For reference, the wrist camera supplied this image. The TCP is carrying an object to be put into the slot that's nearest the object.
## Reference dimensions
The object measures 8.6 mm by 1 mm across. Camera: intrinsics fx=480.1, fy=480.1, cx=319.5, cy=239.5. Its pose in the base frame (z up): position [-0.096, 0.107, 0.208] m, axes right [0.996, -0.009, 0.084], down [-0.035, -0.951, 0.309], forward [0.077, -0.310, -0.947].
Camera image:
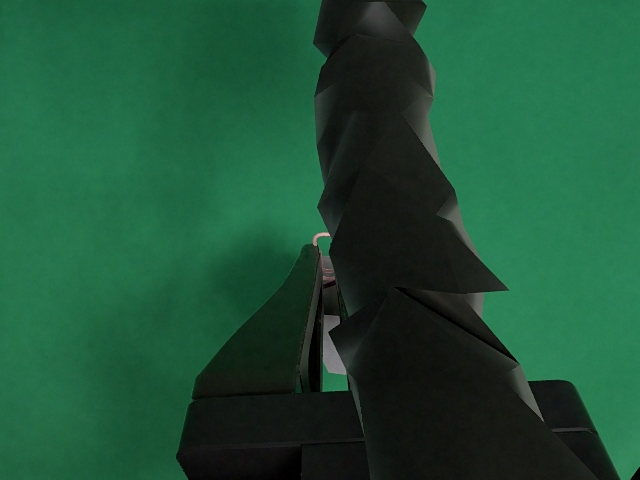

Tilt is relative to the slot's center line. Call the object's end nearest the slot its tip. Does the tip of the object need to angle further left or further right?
Further right
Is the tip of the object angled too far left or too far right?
Too far left
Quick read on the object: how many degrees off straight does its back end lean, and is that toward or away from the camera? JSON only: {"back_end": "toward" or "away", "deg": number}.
{"back_end": "toward", "deg": 16}
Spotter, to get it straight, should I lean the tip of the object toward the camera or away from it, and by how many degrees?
Toward the camera, 16°
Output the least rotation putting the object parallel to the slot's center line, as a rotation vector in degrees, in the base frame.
[-13, -8, 8]
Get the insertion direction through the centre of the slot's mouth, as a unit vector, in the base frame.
[0.31, -0.88, -0.36]
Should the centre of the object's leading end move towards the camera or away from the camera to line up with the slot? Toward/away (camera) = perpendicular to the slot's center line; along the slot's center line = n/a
Towards
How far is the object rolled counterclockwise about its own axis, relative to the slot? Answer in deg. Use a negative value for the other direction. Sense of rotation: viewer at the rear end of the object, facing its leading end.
-14
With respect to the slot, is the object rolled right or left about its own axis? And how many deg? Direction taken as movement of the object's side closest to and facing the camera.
14° left
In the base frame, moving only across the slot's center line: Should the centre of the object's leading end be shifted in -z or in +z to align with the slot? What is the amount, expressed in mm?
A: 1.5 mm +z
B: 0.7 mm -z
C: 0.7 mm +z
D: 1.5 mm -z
A
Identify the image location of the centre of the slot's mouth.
(331, 283)
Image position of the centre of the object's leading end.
(330, 279)
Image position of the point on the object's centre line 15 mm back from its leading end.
(327, 256)
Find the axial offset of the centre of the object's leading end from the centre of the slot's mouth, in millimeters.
0.6
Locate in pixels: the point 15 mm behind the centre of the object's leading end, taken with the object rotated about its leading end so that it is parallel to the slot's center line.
(318, 250)
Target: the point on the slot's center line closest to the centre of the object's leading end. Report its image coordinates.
(331, 282)
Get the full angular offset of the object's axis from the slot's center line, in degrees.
17
